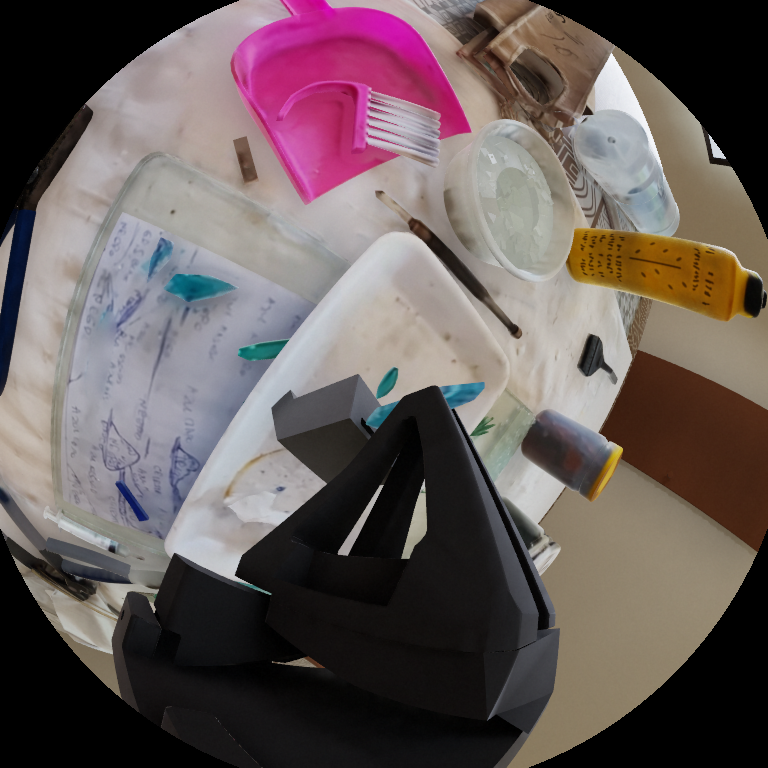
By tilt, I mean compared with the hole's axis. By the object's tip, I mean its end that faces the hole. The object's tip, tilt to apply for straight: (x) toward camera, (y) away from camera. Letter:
x
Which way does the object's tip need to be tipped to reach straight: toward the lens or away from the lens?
Toward the lens, by 13°.
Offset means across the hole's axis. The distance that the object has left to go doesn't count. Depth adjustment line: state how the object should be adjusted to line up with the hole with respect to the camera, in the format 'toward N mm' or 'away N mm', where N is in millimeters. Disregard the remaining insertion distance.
away 2.2 mm
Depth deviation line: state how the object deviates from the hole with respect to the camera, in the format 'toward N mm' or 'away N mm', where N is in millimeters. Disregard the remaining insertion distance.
toward 2.2 mm
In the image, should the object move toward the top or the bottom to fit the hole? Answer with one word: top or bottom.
bottom
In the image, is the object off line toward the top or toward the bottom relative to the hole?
Toward the top
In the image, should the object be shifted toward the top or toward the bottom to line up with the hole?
Toward the bottom
